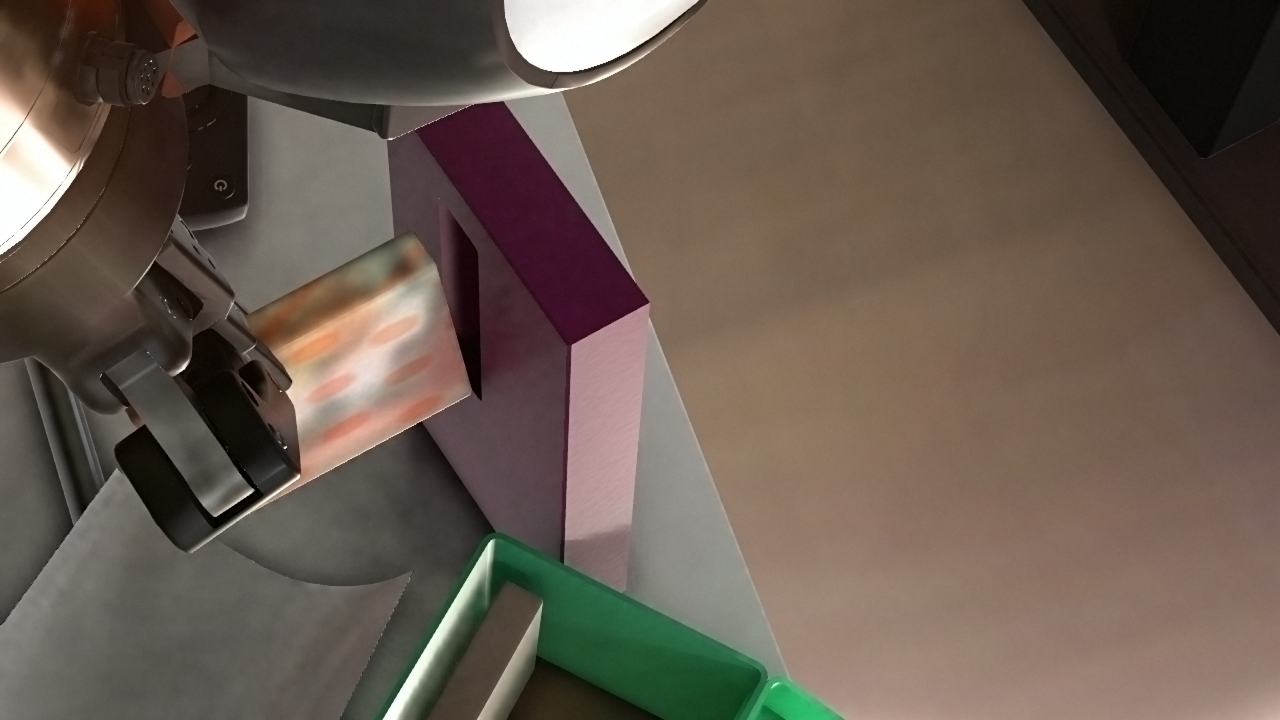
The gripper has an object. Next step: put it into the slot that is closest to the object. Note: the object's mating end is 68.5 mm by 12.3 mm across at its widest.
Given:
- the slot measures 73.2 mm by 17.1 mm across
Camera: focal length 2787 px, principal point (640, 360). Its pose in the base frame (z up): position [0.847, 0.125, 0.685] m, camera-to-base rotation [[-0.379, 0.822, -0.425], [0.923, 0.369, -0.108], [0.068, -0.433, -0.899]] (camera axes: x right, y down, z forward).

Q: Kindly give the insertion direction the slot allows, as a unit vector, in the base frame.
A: [-0.82, 0.58, 0.00]
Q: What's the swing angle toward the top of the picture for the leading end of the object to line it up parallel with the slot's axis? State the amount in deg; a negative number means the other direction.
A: -1.5
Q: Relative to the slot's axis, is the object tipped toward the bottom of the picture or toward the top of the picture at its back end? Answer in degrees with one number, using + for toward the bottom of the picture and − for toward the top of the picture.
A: 1.5
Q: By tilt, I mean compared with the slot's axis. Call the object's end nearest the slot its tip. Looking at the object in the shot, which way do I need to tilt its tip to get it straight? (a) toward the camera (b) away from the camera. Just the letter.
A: b
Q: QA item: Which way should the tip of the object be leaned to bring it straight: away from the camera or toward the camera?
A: The tip should be leaned 6.6° away from the camera.
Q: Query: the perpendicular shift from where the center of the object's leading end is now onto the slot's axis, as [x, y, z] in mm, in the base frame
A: [-0.2, -0.2, 0.0]
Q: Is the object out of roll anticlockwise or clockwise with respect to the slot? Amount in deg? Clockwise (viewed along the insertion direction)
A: Anticlockwise, 0.8°
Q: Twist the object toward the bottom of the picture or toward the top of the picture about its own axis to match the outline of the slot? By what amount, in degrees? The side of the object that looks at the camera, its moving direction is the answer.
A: Down, 0.8°
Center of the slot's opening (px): (461, 303)
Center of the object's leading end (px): (444, 313)
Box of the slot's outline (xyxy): [438, 194, 481, 403]
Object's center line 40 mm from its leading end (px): (294, 398)
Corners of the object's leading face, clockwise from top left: (411, 225), (437, 265), (474, 394), (450, 357)
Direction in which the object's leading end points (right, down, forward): [0.85, -0.49, 0.17]
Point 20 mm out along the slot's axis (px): (386, 343)
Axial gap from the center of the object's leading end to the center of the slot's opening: 4.6 mm
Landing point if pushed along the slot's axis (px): (461, 304)
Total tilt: 6.8°
